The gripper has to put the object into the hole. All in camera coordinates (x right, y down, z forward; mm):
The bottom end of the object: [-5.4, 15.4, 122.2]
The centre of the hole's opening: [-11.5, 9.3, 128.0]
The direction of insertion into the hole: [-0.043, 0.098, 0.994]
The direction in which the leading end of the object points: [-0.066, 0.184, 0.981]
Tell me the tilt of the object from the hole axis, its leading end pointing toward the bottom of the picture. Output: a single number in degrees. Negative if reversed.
+5.0
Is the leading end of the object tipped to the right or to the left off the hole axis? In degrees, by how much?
1.3 degrees left
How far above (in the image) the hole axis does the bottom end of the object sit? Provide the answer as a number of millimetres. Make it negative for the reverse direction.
-7
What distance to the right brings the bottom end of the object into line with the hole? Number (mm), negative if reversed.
-6
